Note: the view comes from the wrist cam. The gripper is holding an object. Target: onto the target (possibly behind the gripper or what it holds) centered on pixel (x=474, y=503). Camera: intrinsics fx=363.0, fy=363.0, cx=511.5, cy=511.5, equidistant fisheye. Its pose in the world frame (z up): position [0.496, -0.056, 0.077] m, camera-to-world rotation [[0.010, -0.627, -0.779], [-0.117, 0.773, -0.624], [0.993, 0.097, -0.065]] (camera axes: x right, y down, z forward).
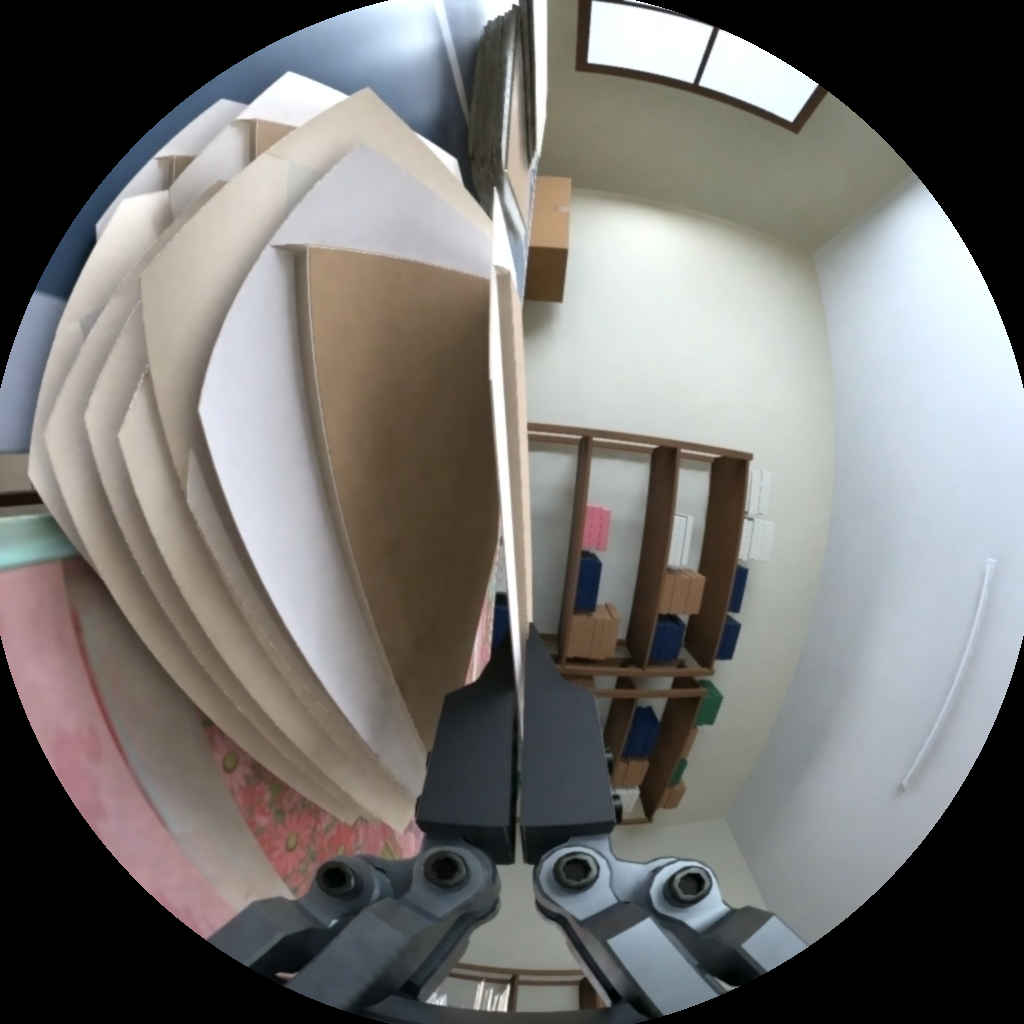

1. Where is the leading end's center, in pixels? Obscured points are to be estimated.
(522, 504)

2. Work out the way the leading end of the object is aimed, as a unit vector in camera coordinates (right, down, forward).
[-1.00, 0.03, 0.06]

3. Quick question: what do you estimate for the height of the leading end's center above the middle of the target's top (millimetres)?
19.4

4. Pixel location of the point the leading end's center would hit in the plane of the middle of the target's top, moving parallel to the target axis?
(480, 500)

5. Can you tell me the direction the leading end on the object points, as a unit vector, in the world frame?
[-0.07, 0.10, -0.99]

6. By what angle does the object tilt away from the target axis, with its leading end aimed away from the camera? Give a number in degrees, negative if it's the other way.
-1

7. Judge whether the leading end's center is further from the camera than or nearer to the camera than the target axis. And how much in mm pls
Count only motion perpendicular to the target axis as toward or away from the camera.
Unclear from this view: probably between 11.0 mm further and 21.0 mm further. A closer look or another angle would help.

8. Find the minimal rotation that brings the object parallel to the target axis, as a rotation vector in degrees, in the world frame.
[-6, -4, 0]

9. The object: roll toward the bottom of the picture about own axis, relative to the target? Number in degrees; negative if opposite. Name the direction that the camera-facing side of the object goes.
-2

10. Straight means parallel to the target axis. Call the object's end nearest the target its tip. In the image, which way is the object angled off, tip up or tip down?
Tip down

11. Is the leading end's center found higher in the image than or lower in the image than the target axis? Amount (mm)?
1.8 mm higher

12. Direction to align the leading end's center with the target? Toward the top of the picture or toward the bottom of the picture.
Down

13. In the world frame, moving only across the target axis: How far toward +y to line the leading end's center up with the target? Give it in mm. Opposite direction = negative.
11.7

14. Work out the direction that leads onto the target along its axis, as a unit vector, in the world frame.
[0.00, 0.00, -1.00]
